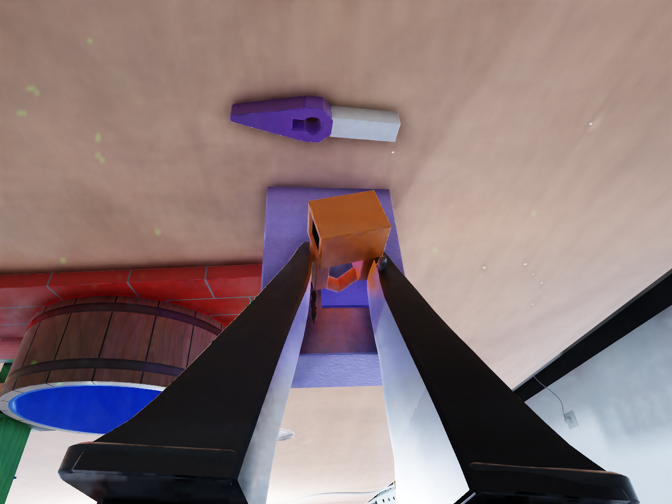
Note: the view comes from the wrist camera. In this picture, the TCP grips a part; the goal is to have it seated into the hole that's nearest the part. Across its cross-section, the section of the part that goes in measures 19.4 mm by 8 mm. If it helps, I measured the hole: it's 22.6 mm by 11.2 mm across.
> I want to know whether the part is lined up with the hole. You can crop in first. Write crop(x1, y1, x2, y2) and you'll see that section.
crop(270, 190, 450, 370)
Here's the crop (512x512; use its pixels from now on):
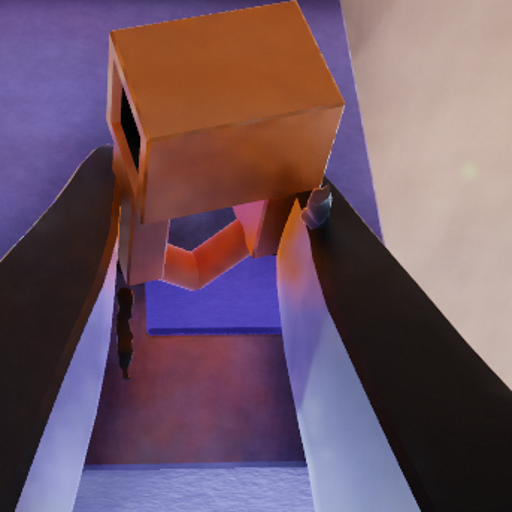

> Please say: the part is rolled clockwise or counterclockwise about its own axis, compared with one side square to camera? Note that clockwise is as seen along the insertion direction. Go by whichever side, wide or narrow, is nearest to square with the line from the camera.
Counterclockwise

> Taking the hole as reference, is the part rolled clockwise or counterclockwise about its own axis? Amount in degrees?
13.6 deg counterclockwise

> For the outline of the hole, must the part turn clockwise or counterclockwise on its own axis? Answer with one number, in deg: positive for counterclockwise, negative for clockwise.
-13.6

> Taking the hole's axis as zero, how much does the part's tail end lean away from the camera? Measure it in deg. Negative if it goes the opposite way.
0.0

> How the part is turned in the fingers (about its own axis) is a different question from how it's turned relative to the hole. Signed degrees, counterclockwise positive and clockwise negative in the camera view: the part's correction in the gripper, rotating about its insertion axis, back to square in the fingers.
-18.7°

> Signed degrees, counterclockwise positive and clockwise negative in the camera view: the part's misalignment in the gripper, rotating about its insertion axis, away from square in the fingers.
18.7°

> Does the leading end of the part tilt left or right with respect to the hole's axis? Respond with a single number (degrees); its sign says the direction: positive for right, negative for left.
0.4

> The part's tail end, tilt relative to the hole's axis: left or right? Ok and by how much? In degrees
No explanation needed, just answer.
0.4 deg left

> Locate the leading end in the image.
(191, 279)

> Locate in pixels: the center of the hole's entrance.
(236, 294)

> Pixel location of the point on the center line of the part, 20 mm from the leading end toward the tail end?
(206, 186)

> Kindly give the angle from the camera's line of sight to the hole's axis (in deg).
30.8

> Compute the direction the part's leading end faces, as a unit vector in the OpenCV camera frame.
[-0.08, 0.58, 0.81]

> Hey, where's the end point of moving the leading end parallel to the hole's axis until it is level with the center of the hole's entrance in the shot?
(190, 288)

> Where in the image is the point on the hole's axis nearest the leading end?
(238, 285)

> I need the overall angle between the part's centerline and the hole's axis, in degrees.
0.4
